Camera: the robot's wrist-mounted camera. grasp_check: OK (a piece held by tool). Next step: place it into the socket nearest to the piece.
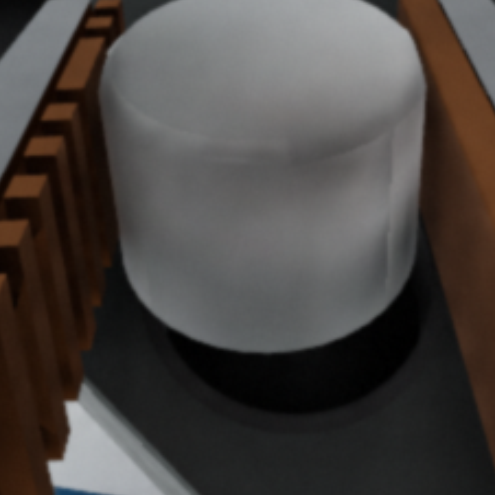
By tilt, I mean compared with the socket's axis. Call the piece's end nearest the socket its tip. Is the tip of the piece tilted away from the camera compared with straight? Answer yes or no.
no
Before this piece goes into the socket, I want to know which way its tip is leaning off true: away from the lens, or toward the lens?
Toward the lens
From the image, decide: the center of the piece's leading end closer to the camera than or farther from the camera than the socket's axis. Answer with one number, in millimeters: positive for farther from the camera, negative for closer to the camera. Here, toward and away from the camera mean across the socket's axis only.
-0.6
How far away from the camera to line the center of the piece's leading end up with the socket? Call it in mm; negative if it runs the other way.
0.6
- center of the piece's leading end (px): (268, 227)
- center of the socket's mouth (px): (292, 262)
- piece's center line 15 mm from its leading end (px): (262, 86)
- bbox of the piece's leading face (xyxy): [123, 138, 415, 353]
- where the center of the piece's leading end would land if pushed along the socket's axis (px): (270, 268)
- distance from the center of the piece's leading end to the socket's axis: 2.2 mm
